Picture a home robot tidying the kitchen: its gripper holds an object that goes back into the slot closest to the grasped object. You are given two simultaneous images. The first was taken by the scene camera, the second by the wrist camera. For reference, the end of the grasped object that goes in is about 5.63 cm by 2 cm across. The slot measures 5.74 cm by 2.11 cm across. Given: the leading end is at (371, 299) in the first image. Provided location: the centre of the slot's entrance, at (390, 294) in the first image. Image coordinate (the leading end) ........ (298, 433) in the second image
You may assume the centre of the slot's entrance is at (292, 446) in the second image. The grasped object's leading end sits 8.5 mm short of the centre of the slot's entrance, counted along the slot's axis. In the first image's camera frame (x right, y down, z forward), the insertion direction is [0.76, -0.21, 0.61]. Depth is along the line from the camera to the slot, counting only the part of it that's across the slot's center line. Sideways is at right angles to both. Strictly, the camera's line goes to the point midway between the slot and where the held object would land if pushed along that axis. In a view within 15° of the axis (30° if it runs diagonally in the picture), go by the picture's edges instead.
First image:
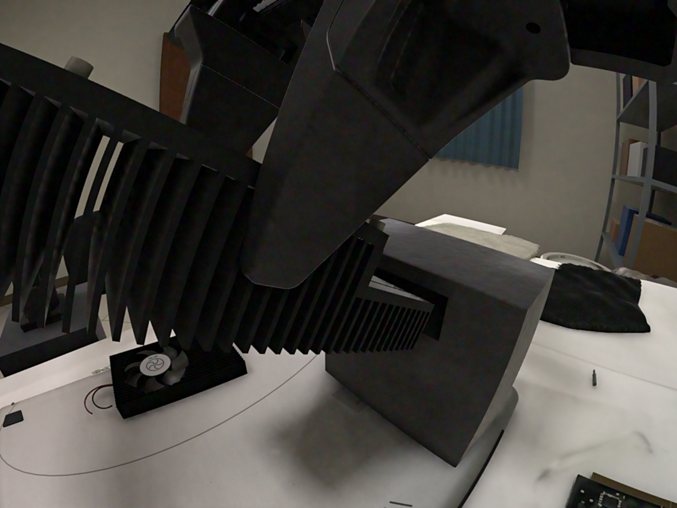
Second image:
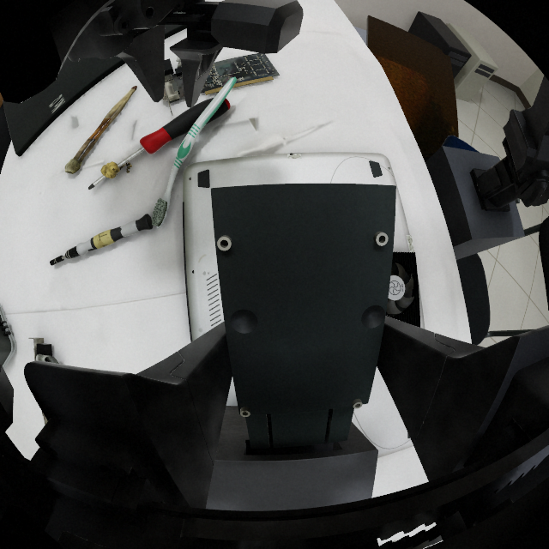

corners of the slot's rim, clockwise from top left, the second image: (245, 439), (333, 435), (342, 449), (243, 455)
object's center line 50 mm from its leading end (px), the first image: (286, 280)
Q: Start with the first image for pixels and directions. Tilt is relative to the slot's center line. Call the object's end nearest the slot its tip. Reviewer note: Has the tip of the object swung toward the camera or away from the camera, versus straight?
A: The tip has swung 22° away from the camera.
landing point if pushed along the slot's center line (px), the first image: (384, 294)
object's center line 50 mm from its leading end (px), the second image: (299, 373)
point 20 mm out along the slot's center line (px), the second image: (292, 417)
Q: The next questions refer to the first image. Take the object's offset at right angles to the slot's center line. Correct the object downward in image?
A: Yes
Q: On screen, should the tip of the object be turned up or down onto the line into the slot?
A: up
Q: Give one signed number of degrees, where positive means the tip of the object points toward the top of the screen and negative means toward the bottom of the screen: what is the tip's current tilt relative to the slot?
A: -19
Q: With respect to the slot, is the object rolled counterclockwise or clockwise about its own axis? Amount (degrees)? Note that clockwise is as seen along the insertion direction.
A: clockwise, 2°
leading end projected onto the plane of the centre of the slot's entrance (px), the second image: (297, 445)
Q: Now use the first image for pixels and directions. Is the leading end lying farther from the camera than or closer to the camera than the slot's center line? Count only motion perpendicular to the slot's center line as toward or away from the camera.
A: farther
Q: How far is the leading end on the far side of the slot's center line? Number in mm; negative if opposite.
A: 3.4
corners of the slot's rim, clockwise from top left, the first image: (348, 254), (448, 297), (438, 341), (347, 292)
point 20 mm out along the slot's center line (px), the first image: (358, 309)
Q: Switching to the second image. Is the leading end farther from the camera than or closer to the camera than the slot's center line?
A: farther
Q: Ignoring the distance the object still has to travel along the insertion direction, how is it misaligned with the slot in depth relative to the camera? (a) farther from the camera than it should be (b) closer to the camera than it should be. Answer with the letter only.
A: a
